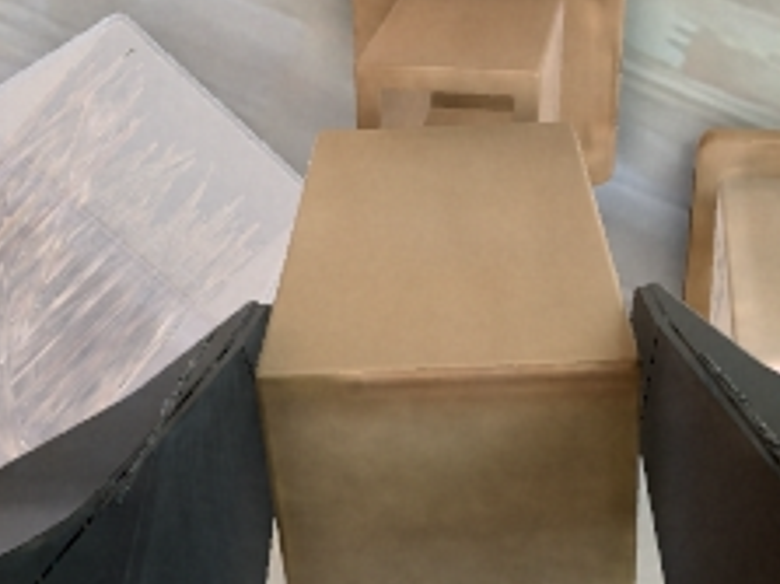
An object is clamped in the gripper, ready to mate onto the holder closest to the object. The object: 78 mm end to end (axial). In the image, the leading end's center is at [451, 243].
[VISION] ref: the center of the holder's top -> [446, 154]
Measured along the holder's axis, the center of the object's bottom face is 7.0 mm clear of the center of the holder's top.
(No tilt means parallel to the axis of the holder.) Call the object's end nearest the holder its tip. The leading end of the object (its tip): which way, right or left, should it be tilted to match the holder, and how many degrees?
Right, 8°
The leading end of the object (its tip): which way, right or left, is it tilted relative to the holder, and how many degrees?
Left, 8°
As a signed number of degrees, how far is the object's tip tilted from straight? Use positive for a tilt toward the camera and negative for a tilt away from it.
-5°
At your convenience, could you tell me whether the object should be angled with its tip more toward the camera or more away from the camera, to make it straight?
Toward
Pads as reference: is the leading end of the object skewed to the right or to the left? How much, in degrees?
1° left
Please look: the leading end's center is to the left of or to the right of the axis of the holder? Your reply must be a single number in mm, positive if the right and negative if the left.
6.0
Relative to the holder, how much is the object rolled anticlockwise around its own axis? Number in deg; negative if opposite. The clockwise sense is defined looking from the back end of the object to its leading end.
3
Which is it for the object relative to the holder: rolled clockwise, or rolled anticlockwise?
anticlockwise
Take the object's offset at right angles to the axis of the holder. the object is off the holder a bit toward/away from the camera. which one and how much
away, 12.1 mm
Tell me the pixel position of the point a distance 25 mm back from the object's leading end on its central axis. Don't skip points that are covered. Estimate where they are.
[453, 311]
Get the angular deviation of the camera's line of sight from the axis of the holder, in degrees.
24
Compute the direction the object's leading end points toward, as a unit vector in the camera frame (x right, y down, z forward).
[-0.04, -0.47, 0.88]
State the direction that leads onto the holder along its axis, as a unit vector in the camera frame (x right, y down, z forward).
[0.12, -0.50, 0.86]
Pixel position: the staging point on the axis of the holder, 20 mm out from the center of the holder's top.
[427, 203]
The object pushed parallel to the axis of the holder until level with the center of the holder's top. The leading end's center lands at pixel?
[457, 225]
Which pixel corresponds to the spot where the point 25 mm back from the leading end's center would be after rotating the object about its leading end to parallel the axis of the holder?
[427, 315]
